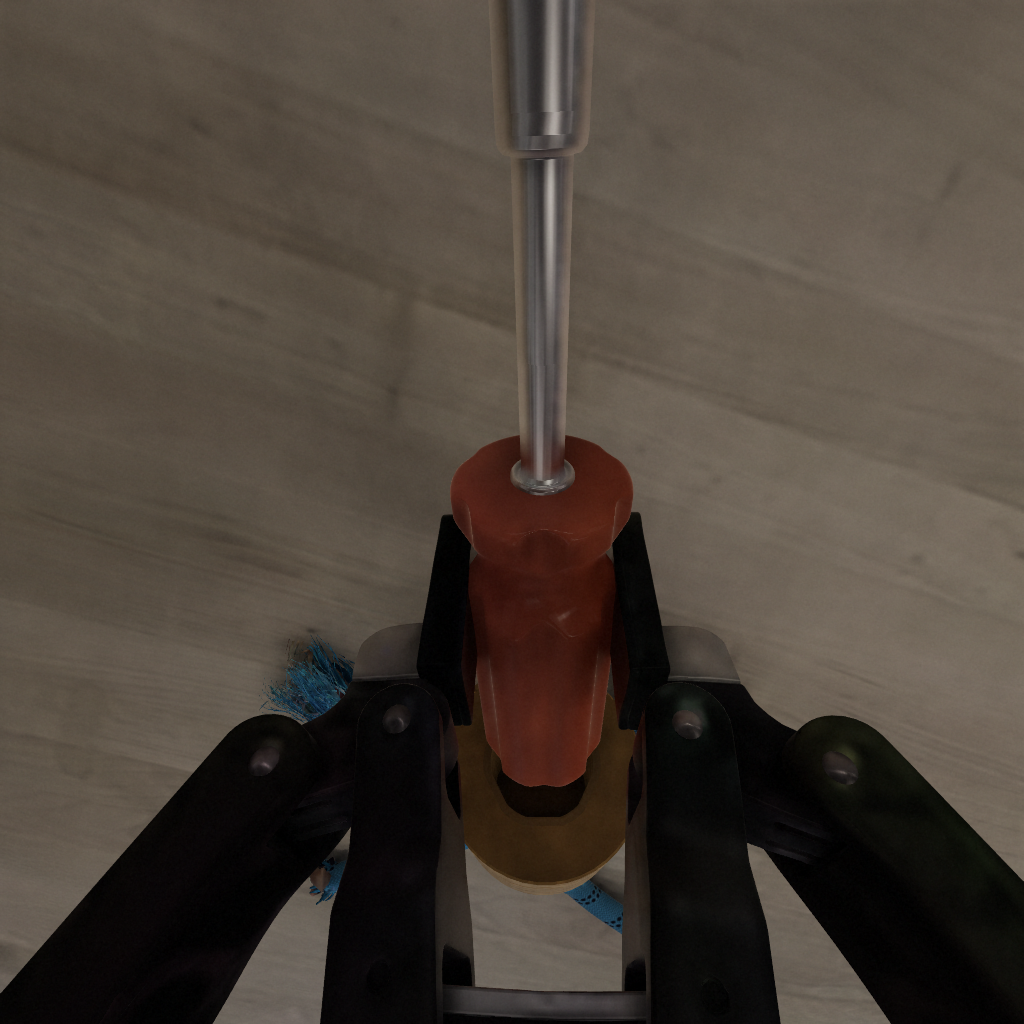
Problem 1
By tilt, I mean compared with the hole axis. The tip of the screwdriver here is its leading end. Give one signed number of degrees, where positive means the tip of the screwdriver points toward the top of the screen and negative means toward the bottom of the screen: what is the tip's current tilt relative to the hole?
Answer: -11

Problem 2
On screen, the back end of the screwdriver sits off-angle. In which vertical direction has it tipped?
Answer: Up

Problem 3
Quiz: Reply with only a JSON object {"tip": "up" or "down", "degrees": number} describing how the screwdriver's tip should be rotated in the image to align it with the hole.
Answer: {"tip": "up", "degrees": 11}
